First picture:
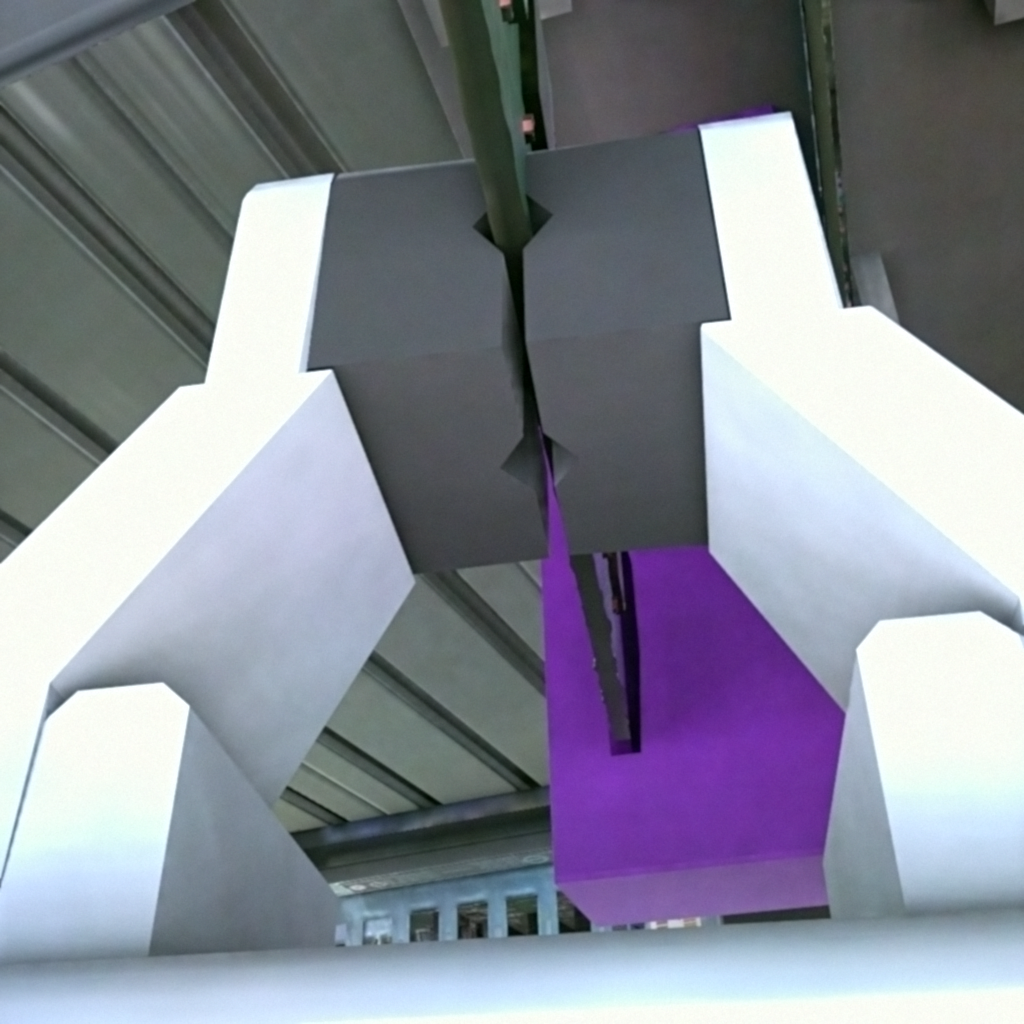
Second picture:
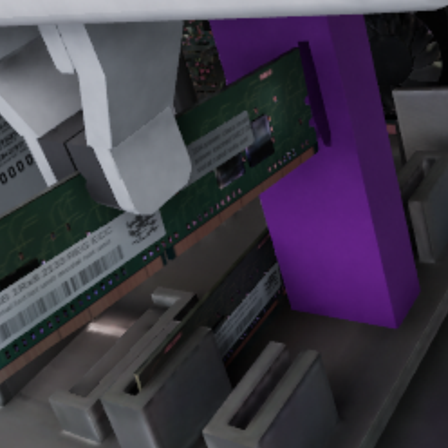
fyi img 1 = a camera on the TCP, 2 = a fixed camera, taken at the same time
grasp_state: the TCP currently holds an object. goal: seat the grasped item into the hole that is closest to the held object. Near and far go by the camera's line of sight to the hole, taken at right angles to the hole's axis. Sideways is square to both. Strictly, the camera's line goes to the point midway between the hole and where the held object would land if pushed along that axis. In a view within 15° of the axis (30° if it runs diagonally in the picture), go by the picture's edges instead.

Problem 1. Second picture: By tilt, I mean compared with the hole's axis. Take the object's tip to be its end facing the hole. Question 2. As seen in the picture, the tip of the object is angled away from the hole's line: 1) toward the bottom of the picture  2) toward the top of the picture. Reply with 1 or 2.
1
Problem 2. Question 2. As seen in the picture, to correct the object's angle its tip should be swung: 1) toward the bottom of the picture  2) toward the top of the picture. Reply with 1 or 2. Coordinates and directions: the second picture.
2
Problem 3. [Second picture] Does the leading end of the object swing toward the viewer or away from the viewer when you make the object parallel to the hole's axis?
Away
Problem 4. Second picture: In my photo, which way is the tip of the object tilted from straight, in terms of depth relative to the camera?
Toward the camera
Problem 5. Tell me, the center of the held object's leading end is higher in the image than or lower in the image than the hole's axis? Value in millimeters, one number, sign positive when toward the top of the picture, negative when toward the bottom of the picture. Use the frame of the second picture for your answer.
+0.4
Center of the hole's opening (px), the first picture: [617, 621]
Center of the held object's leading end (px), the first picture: [611, 608]
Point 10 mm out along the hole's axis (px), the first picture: [598, 580]
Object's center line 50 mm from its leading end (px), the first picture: [560, 333]
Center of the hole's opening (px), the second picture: [314, 95]
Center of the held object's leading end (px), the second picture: [307, 100]
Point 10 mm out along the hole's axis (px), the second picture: [298, 110]
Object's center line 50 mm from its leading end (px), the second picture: [183, 180]
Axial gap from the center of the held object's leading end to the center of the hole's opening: 4.1 mm
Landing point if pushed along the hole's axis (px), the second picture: [313, 93]
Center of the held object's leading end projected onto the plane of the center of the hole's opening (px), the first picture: [619, 623]
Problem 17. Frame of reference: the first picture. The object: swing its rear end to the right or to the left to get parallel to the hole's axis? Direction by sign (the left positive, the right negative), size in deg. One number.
+6
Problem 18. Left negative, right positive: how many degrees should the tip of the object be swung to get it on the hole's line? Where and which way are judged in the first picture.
6°
